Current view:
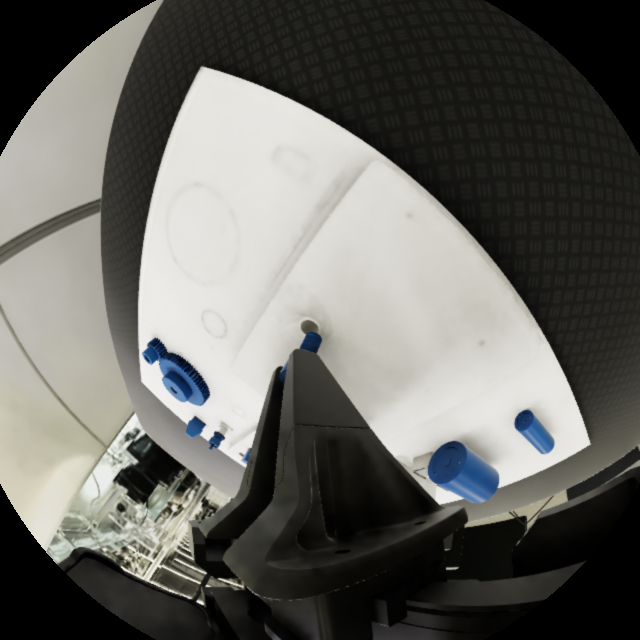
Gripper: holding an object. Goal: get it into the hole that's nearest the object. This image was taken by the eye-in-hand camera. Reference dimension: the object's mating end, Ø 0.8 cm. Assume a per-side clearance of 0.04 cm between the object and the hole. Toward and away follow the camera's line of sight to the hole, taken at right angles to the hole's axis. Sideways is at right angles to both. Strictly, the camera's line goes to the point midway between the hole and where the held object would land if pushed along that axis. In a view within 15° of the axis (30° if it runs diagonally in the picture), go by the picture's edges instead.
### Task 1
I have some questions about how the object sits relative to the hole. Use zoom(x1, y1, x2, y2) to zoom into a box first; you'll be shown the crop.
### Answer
zoom(260, 300, 360, 400)
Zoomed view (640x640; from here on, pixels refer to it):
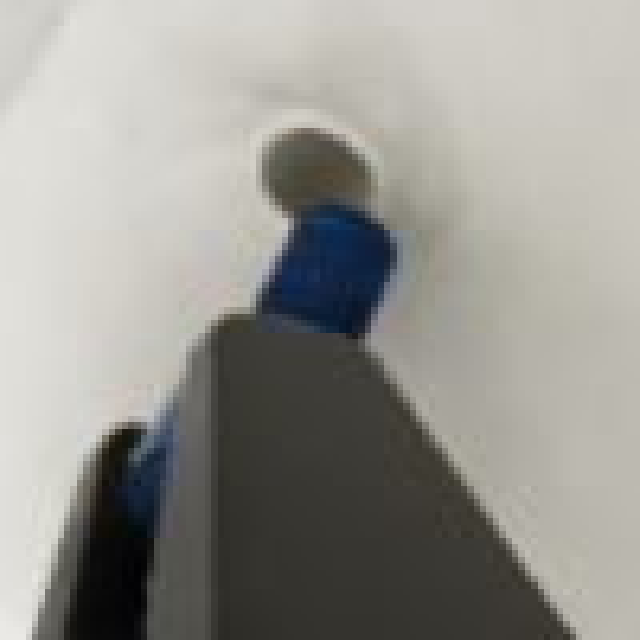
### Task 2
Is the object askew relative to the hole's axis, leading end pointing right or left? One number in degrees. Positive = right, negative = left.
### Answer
-4.7
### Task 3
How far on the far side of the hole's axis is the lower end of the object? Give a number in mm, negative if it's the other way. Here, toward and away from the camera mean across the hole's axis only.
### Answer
2.5
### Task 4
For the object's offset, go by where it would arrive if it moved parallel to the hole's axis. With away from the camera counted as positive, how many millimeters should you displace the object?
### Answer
-2.5 mm
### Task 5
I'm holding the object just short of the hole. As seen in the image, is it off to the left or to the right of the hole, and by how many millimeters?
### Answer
To the right, 4.2 mm
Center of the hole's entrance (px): [317, 182]
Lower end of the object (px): [343, 246]
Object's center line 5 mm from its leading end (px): [324, 288]
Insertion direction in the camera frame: [0.33, -0.51, 0.80]
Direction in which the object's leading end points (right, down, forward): [0.25, -0.54, 0.80]
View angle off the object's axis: 41.2°
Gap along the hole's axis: 1.4 mm
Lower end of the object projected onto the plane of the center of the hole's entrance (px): [350, 235]
